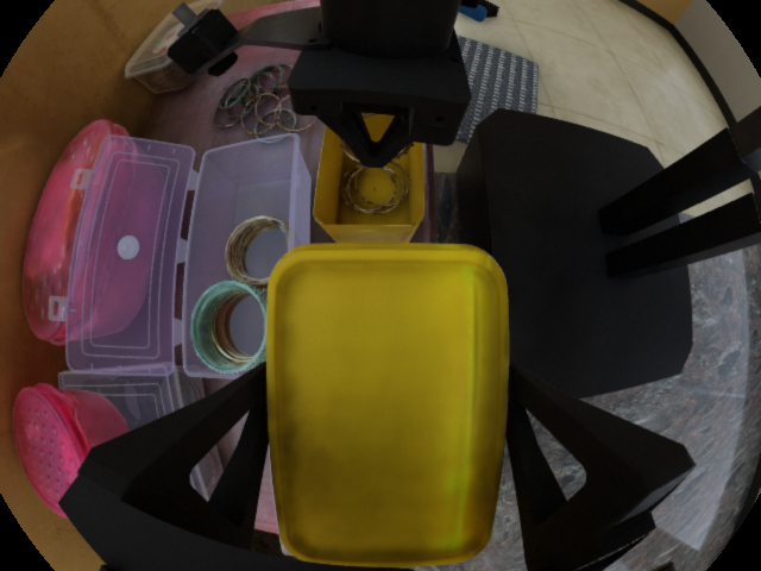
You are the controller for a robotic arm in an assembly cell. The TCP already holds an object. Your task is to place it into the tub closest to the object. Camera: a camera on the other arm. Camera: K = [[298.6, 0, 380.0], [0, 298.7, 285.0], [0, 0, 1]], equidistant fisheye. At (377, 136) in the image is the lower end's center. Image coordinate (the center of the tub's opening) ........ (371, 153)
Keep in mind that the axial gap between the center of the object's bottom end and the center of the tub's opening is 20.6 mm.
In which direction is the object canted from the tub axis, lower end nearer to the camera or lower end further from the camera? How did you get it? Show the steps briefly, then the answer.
If it were straight, the object would be seen about 37° from end-on
It's seen about 45° from end-on
Its rear end leans 45 - 37 = 8° further from the camera, so its lower end points nearer to the camera
=> Nearer
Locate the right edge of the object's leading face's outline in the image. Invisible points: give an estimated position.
(416, 132)
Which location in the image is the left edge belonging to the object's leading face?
(340, 142)
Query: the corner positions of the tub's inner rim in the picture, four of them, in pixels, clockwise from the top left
(330, 100), (419, 101), (422, 227), (313, 224)
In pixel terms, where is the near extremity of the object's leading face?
(379, 166)
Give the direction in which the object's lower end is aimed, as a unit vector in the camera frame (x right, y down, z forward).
[0.14, 0.27, 0.95]
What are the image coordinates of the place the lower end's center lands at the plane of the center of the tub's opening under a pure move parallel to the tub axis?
(378, 151)
